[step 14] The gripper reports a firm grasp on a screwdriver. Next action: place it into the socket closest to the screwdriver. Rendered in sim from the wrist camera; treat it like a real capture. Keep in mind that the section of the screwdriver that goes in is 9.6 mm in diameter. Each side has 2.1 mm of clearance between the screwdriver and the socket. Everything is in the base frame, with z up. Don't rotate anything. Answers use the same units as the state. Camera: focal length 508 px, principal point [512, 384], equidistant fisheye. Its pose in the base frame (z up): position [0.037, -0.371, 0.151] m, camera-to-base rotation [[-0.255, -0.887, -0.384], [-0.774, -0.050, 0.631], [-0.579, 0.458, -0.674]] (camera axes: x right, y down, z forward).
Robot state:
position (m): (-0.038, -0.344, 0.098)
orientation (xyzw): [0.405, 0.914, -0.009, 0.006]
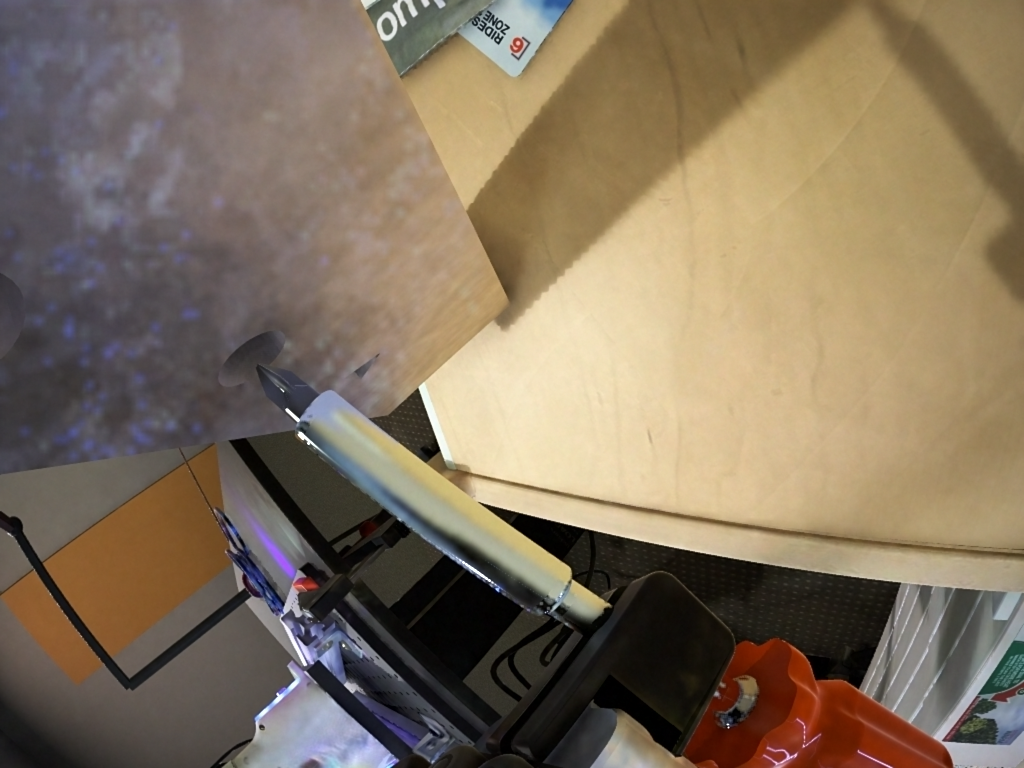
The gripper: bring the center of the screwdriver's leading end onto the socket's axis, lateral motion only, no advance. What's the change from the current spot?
(0.000, 0.000, 0.000)
